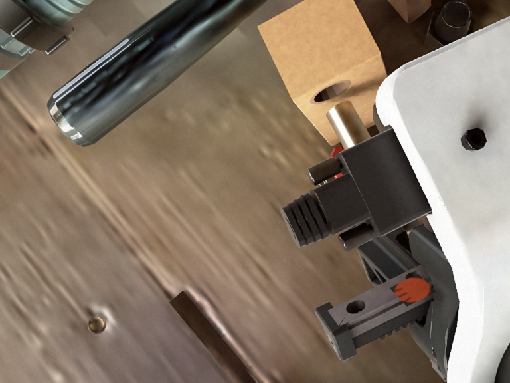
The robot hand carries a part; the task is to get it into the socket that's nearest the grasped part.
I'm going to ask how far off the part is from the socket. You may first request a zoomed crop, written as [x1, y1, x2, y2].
[280, 60, 390, 170]
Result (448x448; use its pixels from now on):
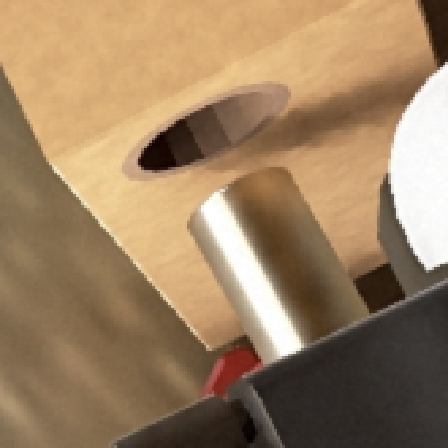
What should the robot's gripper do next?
Swing the part's tail end 2.8° to the left, pivoting on its leading end. Move the part 0.008 m nearer to the camera. Then slide it straight in.
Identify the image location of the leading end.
(237, 197)
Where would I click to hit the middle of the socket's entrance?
(205, 132)
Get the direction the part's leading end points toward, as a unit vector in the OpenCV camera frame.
[-0.43, -0.86, 0.27]
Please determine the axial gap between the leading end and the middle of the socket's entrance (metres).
0.005 m
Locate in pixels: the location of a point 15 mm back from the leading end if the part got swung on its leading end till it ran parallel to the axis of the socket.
(299, 323)
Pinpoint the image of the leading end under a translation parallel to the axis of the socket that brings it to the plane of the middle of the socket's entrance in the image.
(215, 153)
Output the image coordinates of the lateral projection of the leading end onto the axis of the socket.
(228, 177)
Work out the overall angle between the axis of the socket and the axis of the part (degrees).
3.2°
